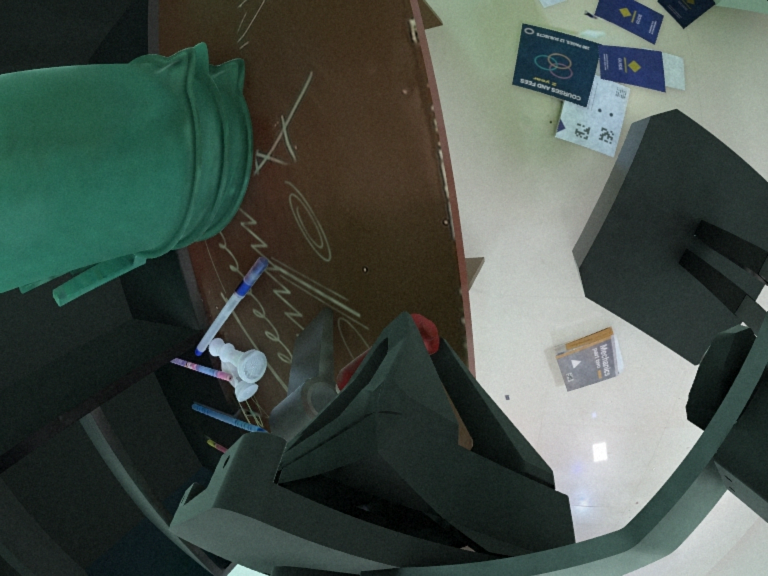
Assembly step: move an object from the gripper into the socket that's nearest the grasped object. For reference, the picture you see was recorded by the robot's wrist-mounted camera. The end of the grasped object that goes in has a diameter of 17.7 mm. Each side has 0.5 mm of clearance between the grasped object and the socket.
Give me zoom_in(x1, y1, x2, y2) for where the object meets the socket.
zoom_in(280, 350, 380, 450)
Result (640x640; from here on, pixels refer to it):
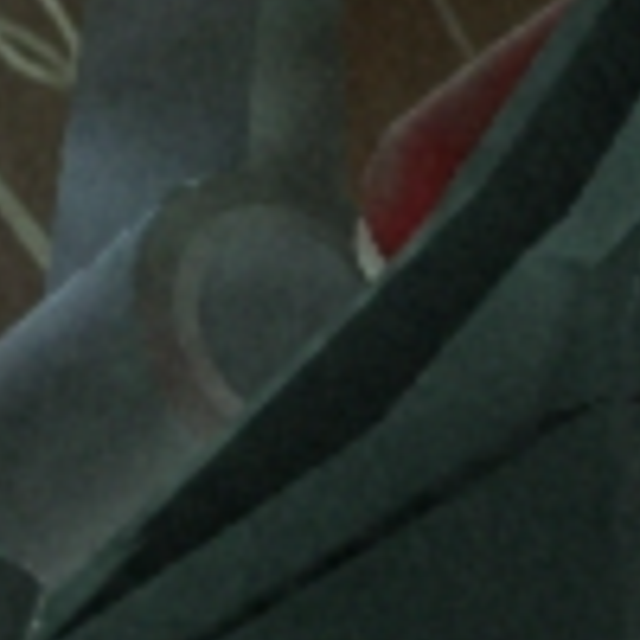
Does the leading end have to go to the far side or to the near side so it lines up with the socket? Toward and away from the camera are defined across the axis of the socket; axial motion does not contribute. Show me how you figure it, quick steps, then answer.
Leading end at (398, 252), socket at (294, 329)
Gap along the axis ≈ 12.7 mm
Pushed straight in, it lands at (320, 307)
Its miss has a component of 33.4 px to the far side
Scale that way ≈ 8.95 px/mm
Offset = 33.4 / 8.95 = 3.7 mm
=> near side
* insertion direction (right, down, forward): [-0.62, 0.58, 0.53]
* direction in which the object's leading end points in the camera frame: [-0.60, 0.55, 0.58]
